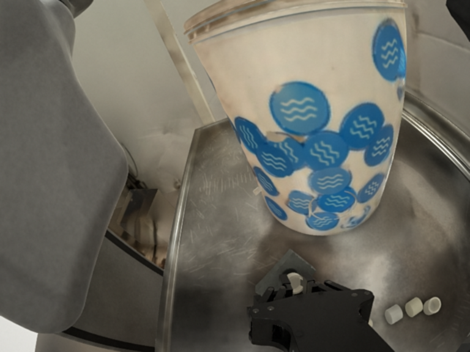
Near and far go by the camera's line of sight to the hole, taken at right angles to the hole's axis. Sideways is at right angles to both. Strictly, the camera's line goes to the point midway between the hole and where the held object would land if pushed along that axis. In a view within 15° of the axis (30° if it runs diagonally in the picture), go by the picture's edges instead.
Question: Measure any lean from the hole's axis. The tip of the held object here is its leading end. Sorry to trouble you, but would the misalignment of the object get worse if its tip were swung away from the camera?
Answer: Yes
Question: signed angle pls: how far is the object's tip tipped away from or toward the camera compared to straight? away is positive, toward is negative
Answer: +9°
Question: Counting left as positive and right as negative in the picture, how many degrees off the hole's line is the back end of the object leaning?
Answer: -7°
